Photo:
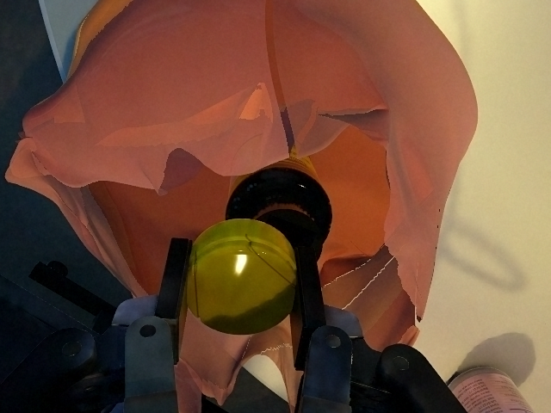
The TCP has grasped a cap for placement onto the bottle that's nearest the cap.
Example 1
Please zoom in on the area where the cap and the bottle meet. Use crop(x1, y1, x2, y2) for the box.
crop(90, 110, 370, 390)
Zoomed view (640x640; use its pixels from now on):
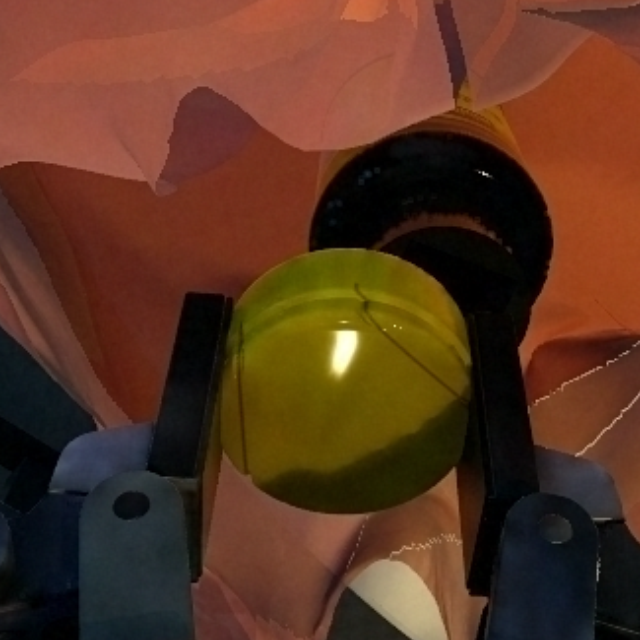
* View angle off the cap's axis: 36°
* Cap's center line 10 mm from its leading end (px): (346, 391)

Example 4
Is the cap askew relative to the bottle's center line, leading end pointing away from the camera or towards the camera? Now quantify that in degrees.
7° towards

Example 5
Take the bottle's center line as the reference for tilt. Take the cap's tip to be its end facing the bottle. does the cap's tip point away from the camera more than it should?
no
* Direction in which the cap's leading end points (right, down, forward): [-0.04, -0.48, 0.88]
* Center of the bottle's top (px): (440, 310)
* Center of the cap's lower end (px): (347, 353)

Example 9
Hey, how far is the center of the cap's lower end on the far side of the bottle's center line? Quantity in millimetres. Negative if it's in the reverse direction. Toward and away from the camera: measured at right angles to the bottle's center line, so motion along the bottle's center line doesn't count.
-2

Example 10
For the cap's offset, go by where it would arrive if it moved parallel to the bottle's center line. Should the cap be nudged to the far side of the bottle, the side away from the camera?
Yes
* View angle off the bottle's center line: 27°
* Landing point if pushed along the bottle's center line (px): (349, 308)
